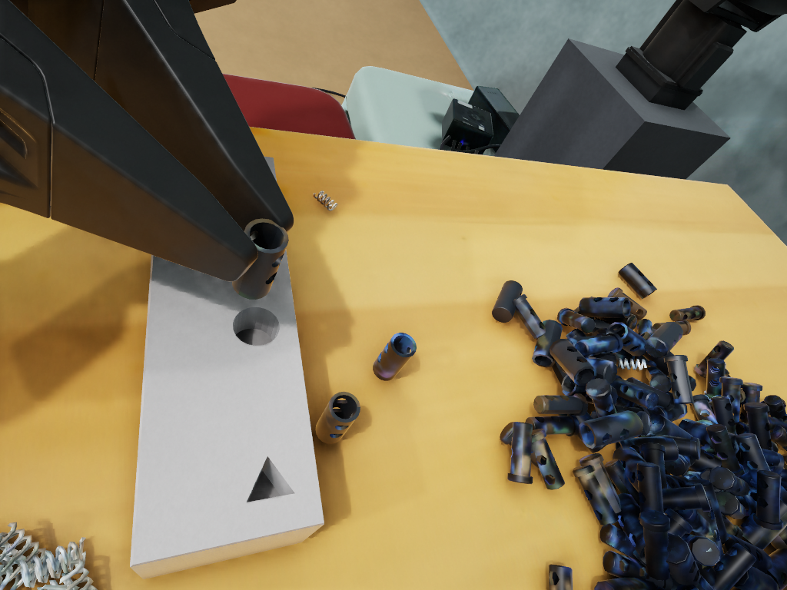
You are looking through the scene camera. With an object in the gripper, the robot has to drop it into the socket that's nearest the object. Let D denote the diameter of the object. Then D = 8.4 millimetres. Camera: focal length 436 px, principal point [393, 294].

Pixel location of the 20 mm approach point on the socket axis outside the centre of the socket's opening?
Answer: [266, 278]

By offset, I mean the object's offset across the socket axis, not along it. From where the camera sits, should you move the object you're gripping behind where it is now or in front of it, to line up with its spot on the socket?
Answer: In front

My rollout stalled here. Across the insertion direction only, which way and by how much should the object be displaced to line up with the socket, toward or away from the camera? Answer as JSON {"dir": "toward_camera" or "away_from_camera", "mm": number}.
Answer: {"dir": "toward_camera", "mm": 1}

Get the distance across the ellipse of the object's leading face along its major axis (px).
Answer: 39

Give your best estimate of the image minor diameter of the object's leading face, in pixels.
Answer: 31

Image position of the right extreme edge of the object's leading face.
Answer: [270, 288]

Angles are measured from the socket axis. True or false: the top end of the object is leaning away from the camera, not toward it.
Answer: False

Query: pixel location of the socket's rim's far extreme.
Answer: [259, 307]

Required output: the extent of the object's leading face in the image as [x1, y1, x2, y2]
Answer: [231, 268, 270, 300]

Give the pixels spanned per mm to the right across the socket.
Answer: 4.1

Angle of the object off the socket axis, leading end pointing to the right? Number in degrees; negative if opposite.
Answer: -5

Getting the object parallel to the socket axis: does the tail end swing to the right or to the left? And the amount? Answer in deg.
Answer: 5° left

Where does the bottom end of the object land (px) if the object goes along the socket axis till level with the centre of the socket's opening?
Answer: [245, 319]

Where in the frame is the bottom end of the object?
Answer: [251, 284]

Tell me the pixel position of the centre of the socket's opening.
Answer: [256, 325]

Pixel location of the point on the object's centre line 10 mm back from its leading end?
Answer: [259, 259]

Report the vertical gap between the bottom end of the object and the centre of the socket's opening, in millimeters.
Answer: 15
